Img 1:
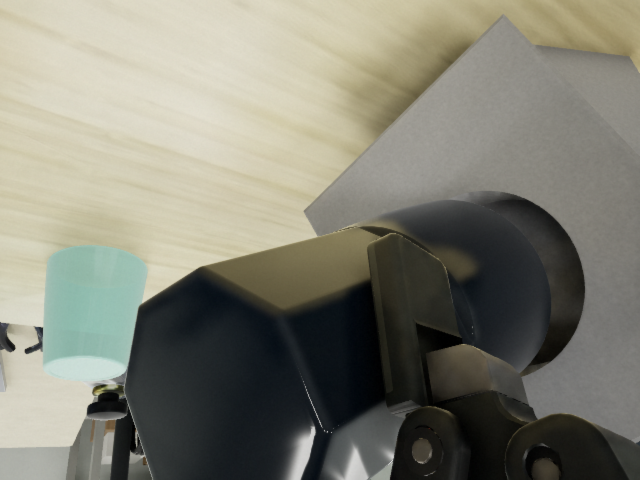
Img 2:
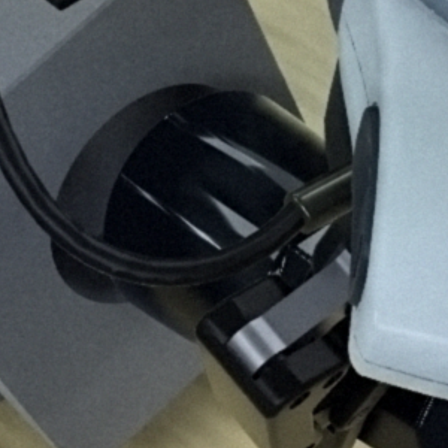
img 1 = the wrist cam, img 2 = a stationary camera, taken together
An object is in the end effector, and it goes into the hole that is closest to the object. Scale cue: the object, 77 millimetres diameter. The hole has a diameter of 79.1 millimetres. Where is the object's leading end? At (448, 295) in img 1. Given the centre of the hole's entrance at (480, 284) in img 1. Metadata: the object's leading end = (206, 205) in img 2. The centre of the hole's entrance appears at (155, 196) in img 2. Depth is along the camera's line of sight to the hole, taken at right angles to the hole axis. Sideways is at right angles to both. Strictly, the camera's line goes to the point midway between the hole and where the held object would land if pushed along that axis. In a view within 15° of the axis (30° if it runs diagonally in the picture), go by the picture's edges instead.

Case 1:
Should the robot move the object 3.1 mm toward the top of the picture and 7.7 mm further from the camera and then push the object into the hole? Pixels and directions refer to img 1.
Not yet. That move goes the wrong way. Tilt the object's rear end 7 deg toward the top of the picture and 2 deg further from the camera, pivoting on its leading end. Shift the object 3.1 mm toward the top of the picture and 7.7 mm nearer to the camera. Then slide it straight in.
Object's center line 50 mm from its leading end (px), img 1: (393, 321)
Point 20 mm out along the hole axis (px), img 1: (462, 286)
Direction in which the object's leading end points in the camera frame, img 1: [0.56, -0.07, 0.83]
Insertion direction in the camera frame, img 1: [0.61, 0.04, 0.79]
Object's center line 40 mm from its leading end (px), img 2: (283, 258)
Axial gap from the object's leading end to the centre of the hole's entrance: 16.6 mm
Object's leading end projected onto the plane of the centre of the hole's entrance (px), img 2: (175, 181)
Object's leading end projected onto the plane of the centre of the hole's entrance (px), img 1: (463, 293)

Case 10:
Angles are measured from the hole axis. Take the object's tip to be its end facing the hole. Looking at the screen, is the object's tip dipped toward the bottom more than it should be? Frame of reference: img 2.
Yes

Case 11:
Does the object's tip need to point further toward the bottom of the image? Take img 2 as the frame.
No

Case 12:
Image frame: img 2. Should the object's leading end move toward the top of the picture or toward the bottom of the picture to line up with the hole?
Down

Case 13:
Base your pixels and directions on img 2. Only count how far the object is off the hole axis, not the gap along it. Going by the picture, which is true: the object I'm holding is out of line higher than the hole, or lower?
higher

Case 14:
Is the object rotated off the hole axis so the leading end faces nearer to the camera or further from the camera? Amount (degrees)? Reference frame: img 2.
Further, 7 deg

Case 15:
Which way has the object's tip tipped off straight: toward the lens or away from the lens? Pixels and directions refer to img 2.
Away from the lens, by 7°.
